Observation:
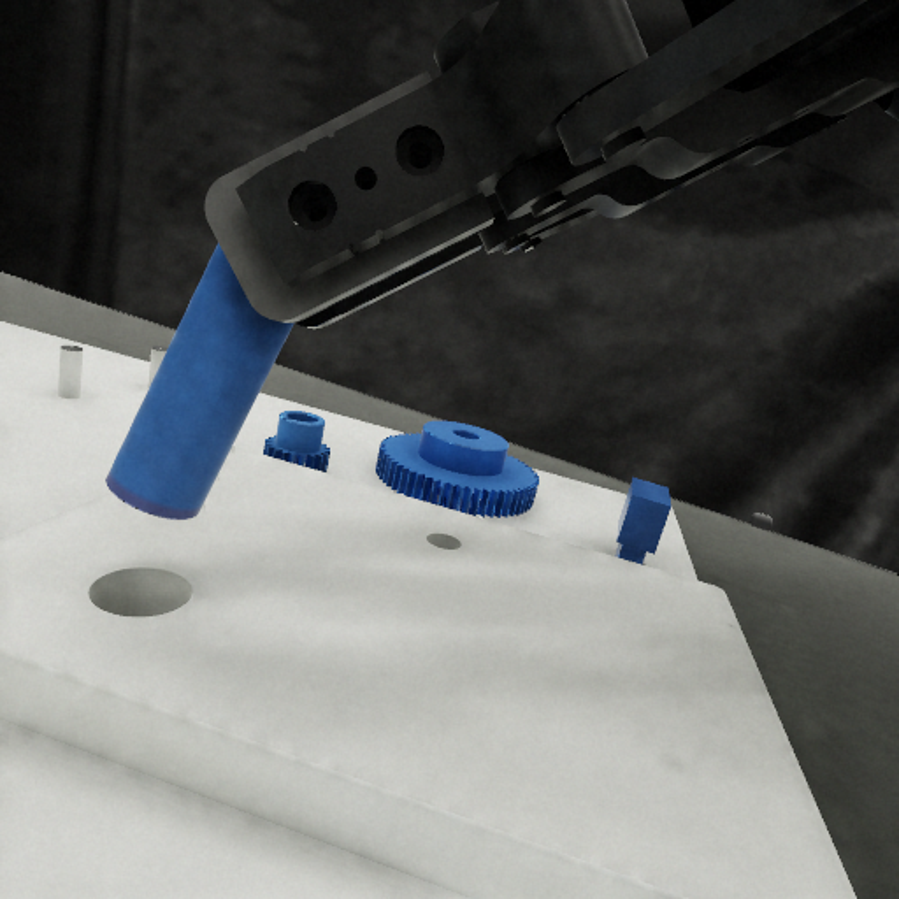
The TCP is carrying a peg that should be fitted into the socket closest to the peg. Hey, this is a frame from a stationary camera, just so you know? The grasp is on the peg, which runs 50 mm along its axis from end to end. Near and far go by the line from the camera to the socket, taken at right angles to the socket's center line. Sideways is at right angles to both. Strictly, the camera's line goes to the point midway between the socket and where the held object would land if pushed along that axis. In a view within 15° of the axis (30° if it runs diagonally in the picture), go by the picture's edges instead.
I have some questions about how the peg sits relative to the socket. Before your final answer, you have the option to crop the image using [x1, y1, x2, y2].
[0, 160, 490, 650]
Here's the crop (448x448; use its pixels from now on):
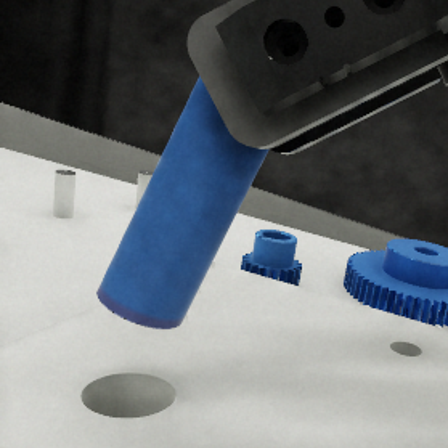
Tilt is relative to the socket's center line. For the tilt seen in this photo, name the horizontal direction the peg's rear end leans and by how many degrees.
Right, 18°
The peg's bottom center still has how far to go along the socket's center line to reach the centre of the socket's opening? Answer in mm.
18 mm
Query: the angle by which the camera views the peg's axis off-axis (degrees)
69°
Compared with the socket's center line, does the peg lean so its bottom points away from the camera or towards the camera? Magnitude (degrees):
towards, 1°
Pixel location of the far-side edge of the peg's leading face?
(140,293)
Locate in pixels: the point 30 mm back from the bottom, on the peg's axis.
(209,168)
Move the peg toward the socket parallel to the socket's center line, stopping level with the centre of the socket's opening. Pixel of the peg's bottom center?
(131,393)
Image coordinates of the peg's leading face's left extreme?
(95,294)
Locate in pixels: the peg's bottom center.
(139,309)
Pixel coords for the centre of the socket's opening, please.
(130,393)
